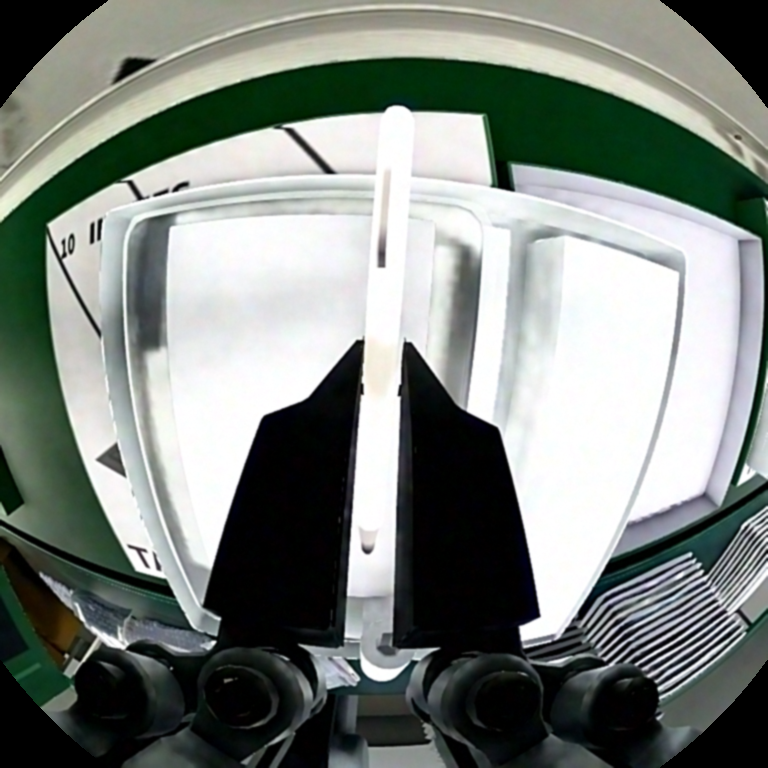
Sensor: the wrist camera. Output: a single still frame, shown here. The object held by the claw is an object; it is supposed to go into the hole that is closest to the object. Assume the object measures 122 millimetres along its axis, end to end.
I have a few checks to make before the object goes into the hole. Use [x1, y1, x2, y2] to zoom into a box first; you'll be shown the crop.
[260, 470, 510, 720]
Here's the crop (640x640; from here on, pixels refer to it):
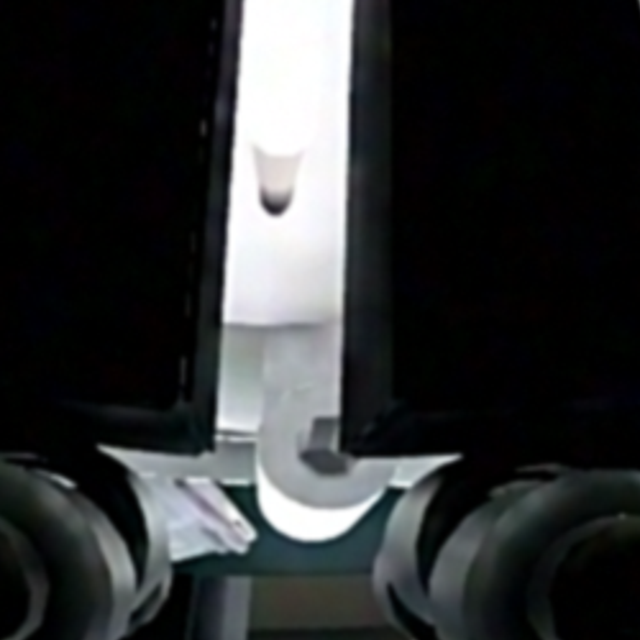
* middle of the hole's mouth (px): (330, 445)
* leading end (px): (275, 208)
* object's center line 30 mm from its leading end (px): (287, 18)
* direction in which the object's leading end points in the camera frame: [-0.07, 0.95, 0.32]
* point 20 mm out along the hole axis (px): (341, 414)

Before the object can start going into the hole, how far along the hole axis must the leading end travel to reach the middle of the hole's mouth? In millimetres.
Unclear from nearly end-on: probably 20 to 34 mm. A look from the side would help.
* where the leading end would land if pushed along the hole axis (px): (272, 282)

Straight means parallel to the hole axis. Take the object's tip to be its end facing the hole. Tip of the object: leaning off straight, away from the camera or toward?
Toward

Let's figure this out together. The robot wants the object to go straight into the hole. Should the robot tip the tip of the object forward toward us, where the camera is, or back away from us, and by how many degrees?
Back away from us, 15 degrees.

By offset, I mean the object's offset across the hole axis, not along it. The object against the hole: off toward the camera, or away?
away

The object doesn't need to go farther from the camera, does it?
No, it doesn't.
